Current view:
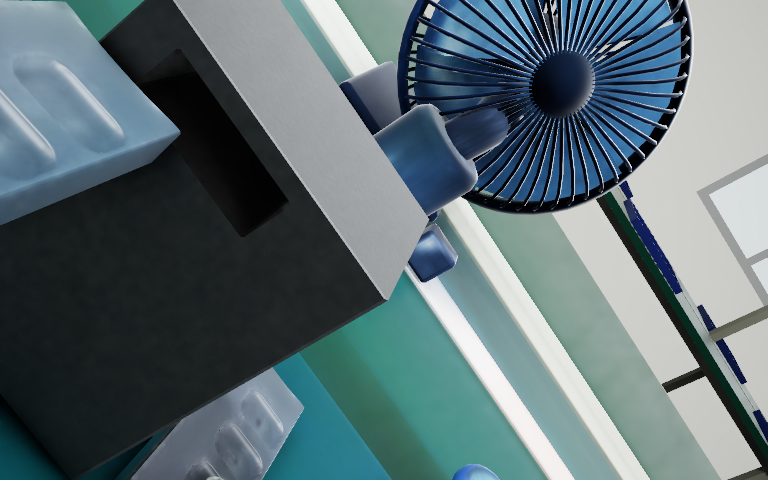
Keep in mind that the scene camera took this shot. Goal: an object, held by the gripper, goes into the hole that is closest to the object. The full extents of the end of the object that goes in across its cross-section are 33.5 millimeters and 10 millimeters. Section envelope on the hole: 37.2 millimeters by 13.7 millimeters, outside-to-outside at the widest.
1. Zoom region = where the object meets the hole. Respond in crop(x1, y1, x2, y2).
crop(0, 0, 470, 470)
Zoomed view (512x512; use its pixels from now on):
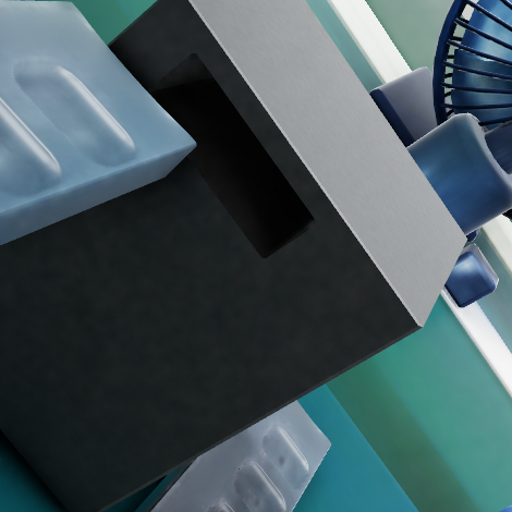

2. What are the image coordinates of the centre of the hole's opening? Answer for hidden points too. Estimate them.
(230, 159)

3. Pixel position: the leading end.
(119, 91)

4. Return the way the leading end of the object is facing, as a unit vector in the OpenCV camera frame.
[0.17, -0.30, 0.94]

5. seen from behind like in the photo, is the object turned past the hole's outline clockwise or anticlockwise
anticlockwise

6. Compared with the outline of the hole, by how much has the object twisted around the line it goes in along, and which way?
Anticlockwise, 6°.

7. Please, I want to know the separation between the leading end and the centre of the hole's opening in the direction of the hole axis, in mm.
0.6

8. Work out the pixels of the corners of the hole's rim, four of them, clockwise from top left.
(142, 94), (194, 50), (317, 223), (263, 260)

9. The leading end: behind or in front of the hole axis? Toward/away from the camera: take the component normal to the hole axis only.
behind

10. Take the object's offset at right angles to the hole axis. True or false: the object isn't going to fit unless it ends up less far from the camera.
True

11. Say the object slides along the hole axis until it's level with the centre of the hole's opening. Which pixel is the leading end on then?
(121, 90)

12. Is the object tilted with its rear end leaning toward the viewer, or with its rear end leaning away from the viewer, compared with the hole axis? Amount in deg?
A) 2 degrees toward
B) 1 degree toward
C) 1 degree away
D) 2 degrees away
A

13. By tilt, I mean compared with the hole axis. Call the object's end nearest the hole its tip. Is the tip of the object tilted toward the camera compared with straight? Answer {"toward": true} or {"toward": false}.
{"toward": false}

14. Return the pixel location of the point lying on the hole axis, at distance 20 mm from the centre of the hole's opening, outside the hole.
(176, 184)

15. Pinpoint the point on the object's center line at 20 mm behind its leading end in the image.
(52, 103)
